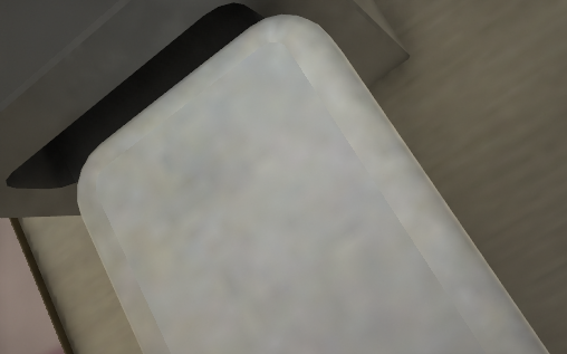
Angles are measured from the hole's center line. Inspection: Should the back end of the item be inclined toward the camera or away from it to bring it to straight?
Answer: The back end should be inclined 7° away from the camera.
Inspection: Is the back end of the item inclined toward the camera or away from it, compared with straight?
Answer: The back end is inclined 7° toward the camera.
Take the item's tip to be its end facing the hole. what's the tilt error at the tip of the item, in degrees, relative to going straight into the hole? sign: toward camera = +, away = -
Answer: -7°
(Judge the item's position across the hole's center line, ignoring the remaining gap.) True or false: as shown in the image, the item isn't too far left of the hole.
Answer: True
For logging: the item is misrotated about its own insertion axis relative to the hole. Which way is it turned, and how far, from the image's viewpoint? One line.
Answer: clockwise 5 degrees
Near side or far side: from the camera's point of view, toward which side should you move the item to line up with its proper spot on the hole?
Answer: Far side
